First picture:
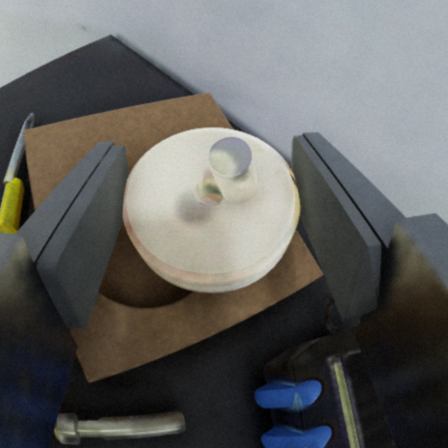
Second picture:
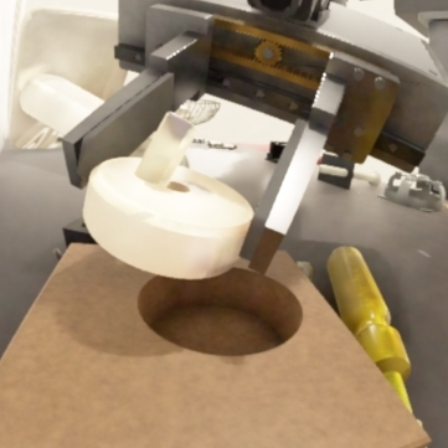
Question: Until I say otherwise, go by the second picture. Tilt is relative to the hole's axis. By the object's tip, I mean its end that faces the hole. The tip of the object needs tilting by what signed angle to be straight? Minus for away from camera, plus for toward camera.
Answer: +5°
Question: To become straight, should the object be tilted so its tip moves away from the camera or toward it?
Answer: It should be tilted so its tip moves toward the camera.
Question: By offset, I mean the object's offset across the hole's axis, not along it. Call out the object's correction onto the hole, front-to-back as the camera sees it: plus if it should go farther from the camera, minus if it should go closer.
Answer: -4.9 mm
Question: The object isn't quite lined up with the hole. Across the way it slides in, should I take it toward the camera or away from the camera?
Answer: toward
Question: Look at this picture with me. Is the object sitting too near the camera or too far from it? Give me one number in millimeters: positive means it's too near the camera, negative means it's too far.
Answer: -4.9 mm
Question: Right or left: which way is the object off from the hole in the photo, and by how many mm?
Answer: Left, 15.9 mm
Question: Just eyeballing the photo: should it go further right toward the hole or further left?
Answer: It should go further right.
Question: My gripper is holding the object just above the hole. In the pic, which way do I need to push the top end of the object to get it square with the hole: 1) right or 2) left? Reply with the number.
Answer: 2
